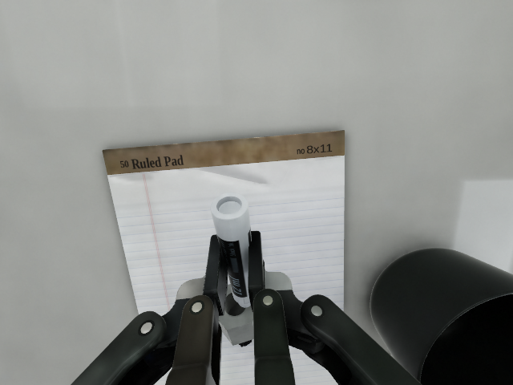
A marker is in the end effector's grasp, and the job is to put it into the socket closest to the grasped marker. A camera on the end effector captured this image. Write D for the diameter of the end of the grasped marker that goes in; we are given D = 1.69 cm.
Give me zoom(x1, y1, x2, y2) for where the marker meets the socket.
zoom(190, 230, 290, 330)
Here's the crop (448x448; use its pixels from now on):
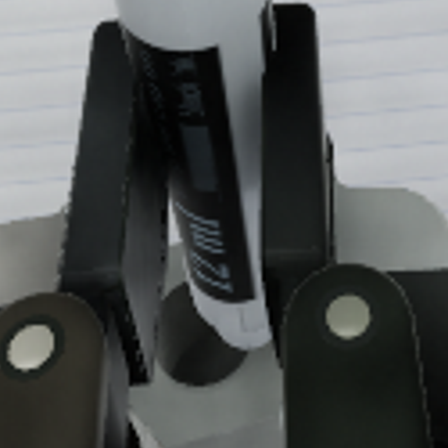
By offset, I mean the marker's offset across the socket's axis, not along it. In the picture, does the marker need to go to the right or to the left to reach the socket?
It needs to go to the left.
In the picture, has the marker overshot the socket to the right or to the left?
It has overshot to the right.
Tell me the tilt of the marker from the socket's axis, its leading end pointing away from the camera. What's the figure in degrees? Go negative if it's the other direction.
-1
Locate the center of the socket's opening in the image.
[202, 329]
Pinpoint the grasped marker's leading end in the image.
[248, 312]
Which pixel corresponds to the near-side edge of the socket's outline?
[213, 384]
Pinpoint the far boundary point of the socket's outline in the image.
[192, 278]
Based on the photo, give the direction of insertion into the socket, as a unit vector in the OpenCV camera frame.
[0.04, 0.73, 0.68]
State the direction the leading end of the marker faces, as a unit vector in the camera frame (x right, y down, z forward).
[0.04, 0.74, 0.67]
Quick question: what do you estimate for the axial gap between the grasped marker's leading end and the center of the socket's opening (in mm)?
3.5
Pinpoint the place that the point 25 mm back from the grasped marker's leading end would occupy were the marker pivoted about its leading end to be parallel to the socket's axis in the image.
[237, 246]
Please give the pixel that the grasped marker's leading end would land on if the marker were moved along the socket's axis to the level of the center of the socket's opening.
[249, 320]
